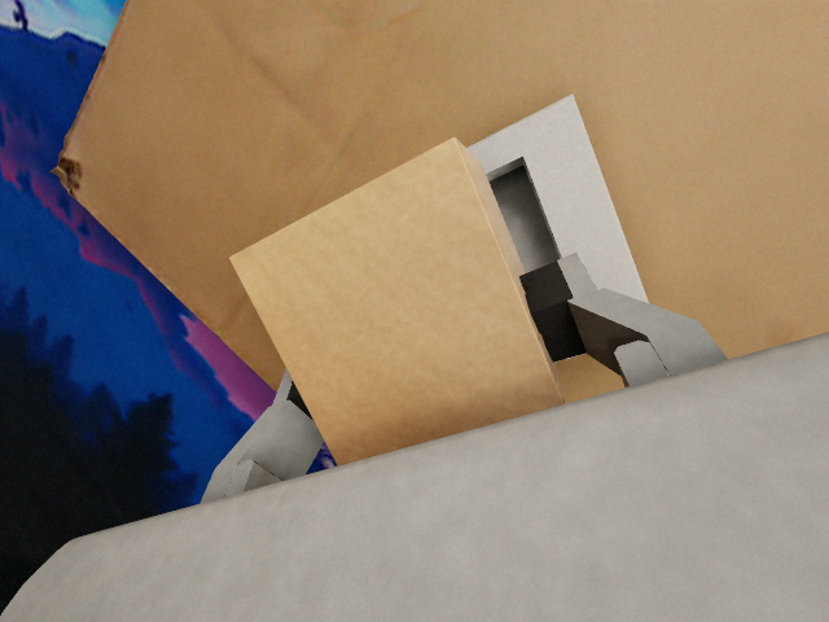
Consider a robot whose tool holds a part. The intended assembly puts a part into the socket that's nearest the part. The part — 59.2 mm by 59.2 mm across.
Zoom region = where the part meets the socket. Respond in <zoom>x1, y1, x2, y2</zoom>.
<zoom>260, 0, 720, 460</zoom>
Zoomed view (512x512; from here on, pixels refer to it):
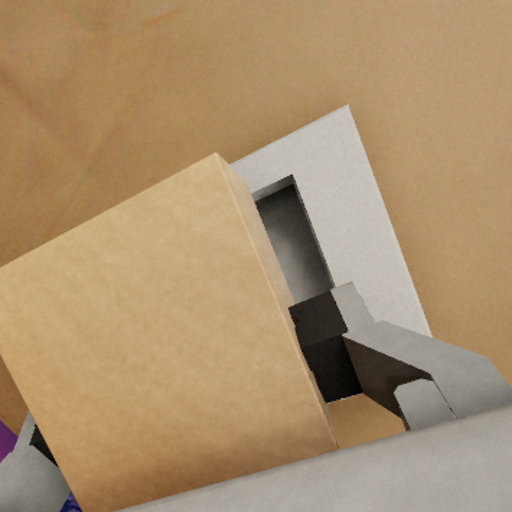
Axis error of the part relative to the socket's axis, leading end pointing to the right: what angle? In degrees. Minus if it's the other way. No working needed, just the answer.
-2
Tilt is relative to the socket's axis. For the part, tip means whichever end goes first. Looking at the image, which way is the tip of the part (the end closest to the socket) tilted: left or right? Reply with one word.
left
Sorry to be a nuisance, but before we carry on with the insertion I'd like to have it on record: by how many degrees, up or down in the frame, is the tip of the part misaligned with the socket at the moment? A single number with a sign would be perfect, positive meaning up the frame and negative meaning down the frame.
+3°
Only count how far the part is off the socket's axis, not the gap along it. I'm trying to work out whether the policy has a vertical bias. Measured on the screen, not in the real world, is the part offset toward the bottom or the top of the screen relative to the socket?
Bottom
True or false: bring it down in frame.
False
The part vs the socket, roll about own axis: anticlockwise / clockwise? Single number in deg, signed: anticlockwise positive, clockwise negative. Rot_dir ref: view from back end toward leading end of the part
0
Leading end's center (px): [195, 309]
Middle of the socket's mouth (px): [239, 296]
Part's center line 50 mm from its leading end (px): [153, 351]
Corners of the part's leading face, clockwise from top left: [82, 262], [245, 180], [317, 359], [154, 415]
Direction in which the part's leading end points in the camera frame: [0.24, -0.26, 0.93]
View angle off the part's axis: 15 degrees
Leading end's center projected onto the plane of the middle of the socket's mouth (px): [204, 303]
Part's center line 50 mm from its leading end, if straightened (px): [147, 337]
